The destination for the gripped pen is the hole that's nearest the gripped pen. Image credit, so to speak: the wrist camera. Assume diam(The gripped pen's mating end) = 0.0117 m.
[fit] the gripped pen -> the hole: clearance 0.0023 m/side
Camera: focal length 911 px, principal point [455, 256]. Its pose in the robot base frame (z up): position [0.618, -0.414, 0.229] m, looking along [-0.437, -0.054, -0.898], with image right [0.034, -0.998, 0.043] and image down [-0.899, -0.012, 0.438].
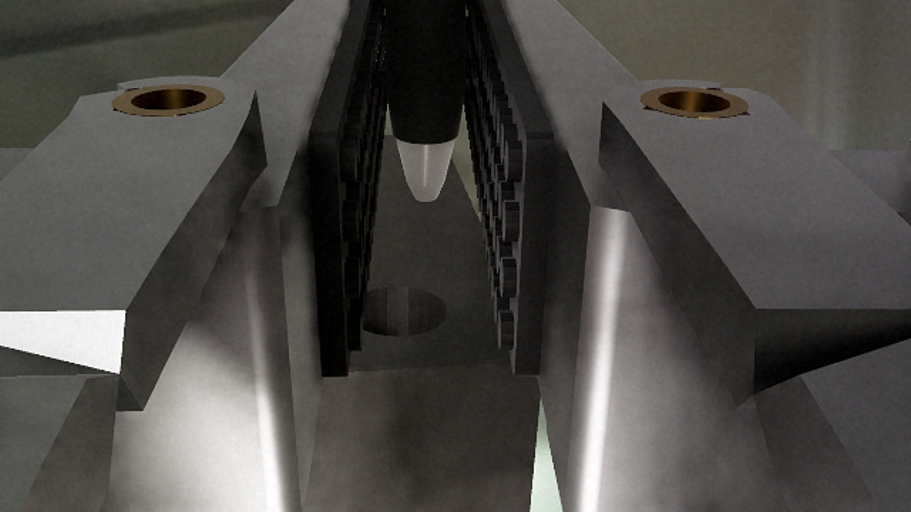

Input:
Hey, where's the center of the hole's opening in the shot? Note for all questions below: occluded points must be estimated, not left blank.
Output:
[397, 310]
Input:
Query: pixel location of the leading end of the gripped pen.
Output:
[425, 198]
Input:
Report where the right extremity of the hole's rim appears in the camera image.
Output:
[447, 310]
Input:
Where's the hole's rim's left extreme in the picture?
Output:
[346, 309]
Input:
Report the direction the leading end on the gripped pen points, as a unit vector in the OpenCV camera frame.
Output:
[-0.01, 0.90, 0.43]
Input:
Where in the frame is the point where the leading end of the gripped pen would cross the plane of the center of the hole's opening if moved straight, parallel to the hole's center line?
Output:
[423, 318]
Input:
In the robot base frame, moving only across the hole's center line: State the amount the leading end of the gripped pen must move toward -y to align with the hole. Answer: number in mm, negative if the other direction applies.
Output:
-4
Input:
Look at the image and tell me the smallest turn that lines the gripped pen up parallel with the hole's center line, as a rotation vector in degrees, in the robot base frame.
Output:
[0, 0, -1]
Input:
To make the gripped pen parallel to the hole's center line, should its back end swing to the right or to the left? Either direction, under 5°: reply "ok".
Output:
ok
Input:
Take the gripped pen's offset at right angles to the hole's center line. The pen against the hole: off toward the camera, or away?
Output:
toward the camera
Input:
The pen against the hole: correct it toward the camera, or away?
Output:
away
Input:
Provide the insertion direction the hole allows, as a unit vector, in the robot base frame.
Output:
[-1.00, 0.00, 0.00]
